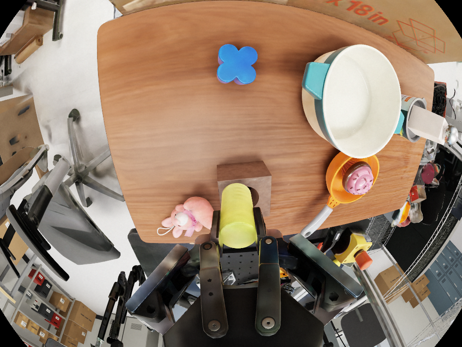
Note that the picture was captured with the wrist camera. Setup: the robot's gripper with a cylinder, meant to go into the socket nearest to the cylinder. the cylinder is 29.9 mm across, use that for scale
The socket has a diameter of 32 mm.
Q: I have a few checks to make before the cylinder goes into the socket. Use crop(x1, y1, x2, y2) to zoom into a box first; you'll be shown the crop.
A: crop(190, 150, 310, 270)
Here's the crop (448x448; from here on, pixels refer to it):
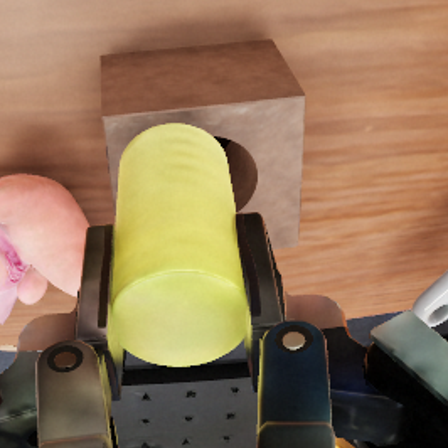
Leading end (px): x=173, y=169
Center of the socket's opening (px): x=205, y=182
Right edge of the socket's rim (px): x=257, y=170
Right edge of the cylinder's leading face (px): x=226, y=159
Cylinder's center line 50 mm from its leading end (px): x=179, y=296
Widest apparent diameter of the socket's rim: 107 px
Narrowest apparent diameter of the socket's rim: 87 px
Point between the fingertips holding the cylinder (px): x=178, y=251
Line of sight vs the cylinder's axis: 34 degrees
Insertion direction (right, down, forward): [-0.08, -0.45, 0.89]
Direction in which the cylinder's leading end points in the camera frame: [0.00, -0.46, 0.89]
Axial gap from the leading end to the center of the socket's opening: 9 mm
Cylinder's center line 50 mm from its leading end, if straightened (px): x=197, y=294
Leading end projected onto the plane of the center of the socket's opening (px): x=170, y=151
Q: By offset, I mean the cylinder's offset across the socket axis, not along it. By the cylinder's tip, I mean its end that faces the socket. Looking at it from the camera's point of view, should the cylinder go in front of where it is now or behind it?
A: behind
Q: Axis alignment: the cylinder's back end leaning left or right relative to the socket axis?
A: Left
